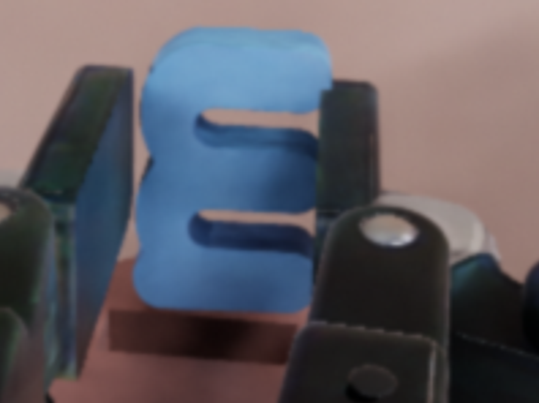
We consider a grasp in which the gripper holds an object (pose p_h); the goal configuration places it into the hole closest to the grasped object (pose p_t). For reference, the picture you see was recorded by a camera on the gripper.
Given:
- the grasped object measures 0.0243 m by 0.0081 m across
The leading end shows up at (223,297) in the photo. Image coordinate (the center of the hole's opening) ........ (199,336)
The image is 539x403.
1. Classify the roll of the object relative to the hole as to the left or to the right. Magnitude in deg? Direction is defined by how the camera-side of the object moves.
Right, 2°
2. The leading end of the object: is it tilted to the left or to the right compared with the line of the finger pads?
Left
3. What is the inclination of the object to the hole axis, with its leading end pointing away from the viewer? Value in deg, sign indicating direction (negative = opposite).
-1
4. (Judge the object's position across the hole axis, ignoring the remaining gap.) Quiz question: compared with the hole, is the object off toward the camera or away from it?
Away from it
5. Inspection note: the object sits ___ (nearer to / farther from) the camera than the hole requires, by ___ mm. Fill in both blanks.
Farther from, 1.5 mm
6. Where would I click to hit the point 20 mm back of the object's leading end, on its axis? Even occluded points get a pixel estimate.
(233,157)
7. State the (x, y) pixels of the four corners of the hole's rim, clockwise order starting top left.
(109,308), (297,324), (295,366), (95,350)
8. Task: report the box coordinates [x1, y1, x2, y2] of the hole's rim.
[95, 308, 297, 366]
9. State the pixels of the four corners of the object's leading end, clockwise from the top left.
(146,276), (304,287), (304,319), (138,307)
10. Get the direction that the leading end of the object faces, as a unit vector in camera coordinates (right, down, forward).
[-0.07, 0.98, 0.21]
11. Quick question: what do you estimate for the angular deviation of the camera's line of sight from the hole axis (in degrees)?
57°
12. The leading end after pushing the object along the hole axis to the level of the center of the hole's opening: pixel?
(221,331)
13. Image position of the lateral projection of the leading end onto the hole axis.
(201,302)
